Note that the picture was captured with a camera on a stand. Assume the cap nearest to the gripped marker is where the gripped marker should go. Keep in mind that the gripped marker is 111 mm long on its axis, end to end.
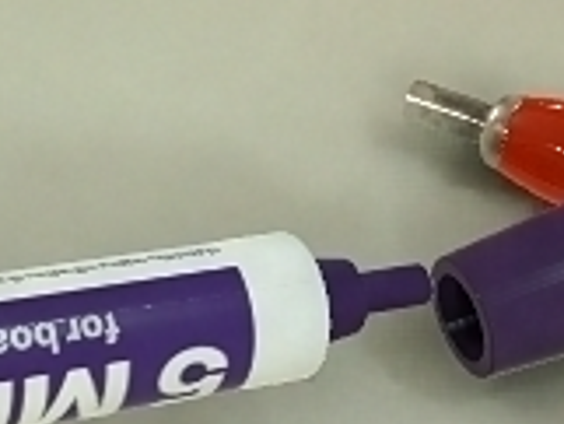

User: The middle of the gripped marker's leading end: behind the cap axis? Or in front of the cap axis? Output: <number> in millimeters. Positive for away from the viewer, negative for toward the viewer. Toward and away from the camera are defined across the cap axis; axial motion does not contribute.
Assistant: -5.8

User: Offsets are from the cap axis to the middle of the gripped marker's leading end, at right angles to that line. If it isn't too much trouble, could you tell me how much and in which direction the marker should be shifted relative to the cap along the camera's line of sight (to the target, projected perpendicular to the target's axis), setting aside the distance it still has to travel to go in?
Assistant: 5.8 mm away from the camera

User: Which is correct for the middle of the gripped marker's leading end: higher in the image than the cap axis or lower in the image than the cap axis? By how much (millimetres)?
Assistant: 5.1 mm higher

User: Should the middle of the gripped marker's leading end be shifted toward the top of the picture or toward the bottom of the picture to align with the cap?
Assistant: Down

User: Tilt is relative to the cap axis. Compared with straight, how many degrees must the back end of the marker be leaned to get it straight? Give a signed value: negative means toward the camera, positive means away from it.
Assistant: +11°

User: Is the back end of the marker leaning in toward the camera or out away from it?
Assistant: toward

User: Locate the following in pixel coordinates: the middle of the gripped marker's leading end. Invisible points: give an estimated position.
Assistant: (434, 281)

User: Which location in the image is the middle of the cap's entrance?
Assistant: (460, 318)

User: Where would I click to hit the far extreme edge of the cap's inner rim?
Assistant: (444, 323)

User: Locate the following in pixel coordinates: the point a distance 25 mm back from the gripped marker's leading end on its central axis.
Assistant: (248, 312)

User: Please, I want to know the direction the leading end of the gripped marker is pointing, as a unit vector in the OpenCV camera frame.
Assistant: [0.91, -0.09, 0.41]

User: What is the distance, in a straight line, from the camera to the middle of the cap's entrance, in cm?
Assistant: 26.1 cm

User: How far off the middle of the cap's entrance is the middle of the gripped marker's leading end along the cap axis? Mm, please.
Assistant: 3.8 mm

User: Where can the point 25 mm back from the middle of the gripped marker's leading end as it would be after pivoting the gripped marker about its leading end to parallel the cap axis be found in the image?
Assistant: (243, 348)

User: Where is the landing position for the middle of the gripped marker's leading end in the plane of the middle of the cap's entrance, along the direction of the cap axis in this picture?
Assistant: (462, 271)

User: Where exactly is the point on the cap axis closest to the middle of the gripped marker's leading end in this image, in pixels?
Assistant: (432, 328)
